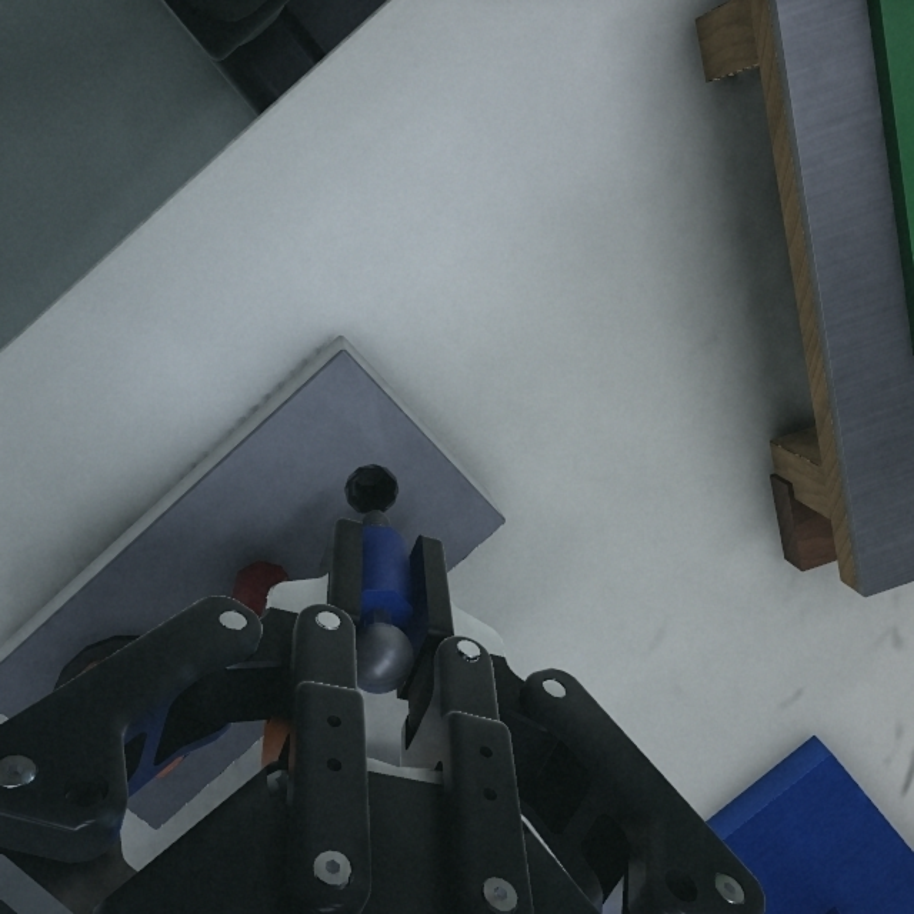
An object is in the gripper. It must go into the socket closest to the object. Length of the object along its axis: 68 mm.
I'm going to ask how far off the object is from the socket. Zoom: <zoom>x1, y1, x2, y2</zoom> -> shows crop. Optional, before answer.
<zoom>310, 420, 460, 570</zoom>
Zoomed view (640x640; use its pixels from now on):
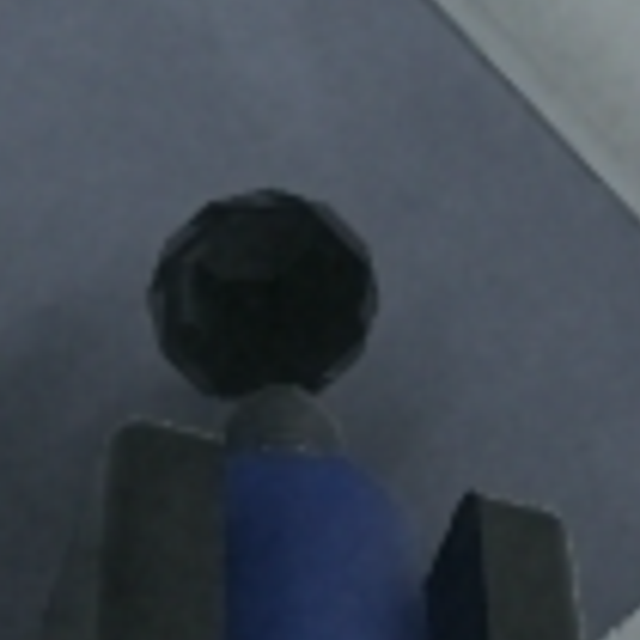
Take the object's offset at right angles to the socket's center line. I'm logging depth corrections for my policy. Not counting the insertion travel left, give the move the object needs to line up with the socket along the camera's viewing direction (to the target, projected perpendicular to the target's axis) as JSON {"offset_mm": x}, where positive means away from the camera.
{"offset_mm": -5.8}
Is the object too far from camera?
Yes
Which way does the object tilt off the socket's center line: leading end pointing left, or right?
Right
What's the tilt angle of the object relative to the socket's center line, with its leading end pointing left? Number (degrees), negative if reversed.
-4
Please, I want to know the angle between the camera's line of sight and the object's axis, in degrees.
31°
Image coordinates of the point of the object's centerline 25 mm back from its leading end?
(285, 630)
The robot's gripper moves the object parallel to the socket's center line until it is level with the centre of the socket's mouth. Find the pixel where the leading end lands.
(273, 381)
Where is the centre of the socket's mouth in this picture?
(264, 299)
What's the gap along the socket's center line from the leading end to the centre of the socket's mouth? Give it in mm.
6.7 mm
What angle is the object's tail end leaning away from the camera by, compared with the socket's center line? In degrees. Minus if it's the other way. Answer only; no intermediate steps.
11
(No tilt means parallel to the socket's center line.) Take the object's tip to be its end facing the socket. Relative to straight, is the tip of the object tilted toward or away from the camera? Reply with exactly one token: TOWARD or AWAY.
TOWARD
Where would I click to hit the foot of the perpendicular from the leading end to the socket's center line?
(269, 331)
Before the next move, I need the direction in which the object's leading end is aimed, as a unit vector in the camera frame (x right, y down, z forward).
[-0.10, -0.45, 0.89]
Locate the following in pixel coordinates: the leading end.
(279, 415)
